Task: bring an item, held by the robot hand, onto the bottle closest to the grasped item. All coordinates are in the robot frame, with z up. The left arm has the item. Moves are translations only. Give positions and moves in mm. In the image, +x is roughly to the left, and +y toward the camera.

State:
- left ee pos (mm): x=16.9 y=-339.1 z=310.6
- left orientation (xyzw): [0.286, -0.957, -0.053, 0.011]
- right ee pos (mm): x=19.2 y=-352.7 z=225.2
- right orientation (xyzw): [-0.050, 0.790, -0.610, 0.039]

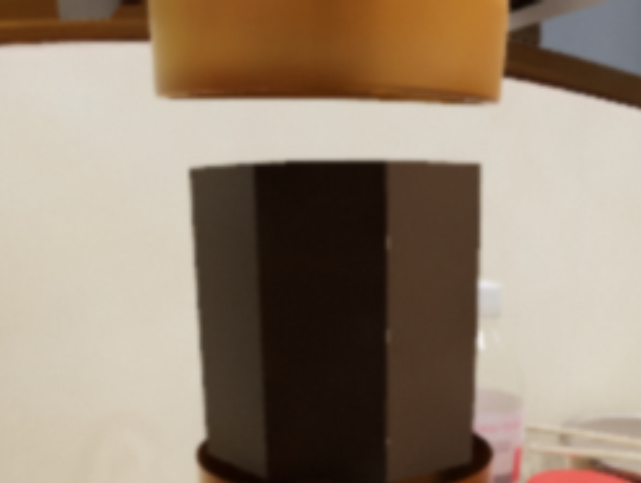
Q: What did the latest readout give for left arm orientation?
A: [0.286, -0.957, -0.053, 0.011]
